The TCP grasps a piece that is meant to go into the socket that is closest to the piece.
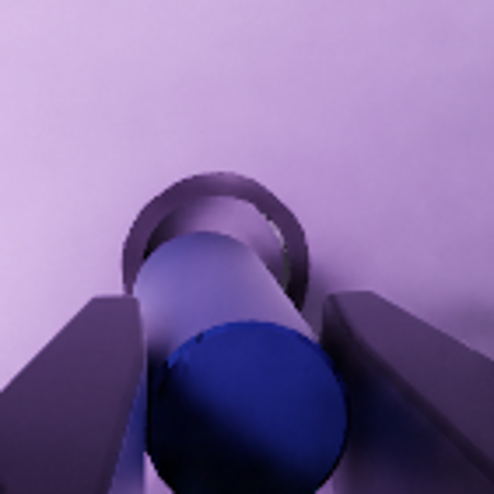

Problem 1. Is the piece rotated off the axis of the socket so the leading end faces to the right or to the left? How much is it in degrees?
Left, 2 deg

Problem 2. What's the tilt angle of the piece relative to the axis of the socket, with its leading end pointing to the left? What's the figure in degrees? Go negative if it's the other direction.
2

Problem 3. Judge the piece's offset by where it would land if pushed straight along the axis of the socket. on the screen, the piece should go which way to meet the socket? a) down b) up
b

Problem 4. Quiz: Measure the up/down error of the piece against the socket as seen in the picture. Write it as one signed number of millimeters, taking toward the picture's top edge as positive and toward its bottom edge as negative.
-3.3 mm

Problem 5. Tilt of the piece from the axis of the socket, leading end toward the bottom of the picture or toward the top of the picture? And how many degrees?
Up, 5 deg

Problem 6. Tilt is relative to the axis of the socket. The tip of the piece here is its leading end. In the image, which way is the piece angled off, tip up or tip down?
Tip up
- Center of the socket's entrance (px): (216, 270)
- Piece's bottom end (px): (203, 300)
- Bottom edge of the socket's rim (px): (215, 344)
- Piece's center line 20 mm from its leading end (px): (217, 339)
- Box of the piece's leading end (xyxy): [132, 231, 272, 368]
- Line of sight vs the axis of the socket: 5 deg
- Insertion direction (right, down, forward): [-0.01, 0.04, 1.00]
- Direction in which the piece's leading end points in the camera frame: [-0.05, -0.05, 1.00]

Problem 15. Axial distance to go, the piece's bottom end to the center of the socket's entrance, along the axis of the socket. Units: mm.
Hard to tell from nearly end-on: probably 0 to 11 mm. A side view would settle it.
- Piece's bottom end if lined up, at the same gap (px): (217, 271)
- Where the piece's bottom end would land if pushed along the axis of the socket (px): (202, 298)
